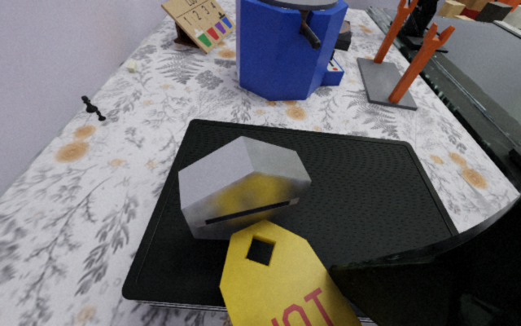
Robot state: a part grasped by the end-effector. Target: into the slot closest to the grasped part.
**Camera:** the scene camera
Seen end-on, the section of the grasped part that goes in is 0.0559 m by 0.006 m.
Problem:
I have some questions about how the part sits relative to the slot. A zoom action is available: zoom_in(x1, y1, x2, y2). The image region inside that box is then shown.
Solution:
zoom_in(140, 146, 320, 326)
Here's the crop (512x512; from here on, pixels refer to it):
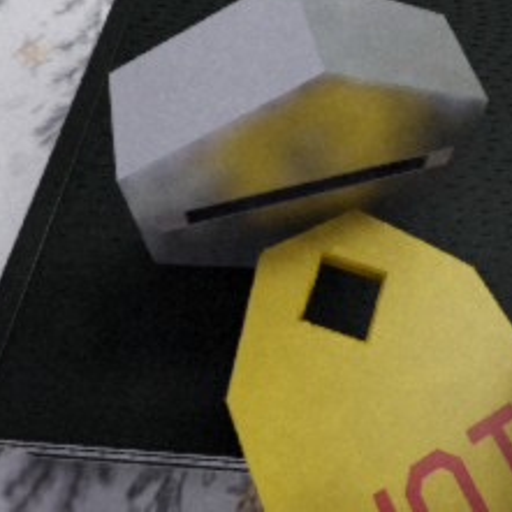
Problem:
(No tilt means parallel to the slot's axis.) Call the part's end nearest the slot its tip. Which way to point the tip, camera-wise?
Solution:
Toward the camera.
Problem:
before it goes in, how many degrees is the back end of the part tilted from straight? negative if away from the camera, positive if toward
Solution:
+3°
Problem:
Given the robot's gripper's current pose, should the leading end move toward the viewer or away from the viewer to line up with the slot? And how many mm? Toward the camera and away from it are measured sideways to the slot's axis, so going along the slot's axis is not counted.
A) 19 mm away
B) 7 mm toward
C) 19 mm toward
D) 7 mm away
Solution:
C
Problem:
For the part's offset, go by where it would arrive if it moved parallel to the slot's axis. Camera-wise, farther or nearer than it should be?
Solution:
Farther
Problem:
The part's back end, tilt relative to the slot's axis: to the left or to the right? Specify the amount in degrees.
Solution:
11° right
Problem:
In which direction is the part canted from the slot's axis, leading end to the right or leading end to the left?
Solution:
Left
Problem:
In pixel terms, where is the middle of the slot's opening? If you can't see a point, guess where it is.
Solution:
(312, 188)
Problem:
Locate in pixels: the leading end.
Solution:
(309, 234)
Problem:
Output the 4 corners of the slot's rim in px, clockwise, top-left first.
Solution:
(184, 212), (429, 153), (424, 167), (187, 225)
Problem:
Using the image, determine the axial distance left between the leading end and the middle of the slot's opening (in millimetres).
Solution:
3
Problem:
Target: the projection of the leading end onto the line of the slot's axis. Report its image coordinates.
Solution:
(316, 201)
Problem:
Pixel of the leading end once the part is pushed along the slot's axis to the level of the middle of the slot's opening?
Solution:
(305, 221)
